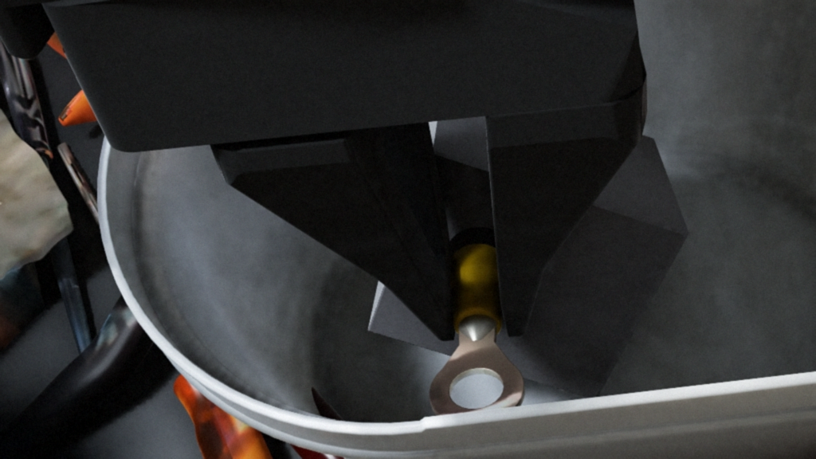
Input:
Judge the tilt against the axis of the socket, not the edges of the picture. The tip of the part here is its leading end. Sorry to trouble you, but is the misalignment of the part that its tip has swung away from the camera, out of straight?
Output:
No
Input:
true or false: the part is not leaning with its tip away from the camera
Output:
true
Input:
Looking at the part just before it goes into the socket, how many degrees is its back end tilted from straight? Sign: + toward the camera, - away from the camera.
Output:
-6°
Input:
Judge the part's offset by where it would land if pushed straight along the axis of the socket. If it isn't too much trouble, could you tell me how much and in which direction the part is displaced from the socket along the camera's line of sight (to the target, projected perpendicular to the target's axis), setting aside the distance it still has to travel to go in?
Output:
3 mm toward the camera
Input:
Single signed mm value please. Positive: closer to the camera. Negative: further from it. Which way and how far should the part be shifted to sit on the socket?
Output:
-3
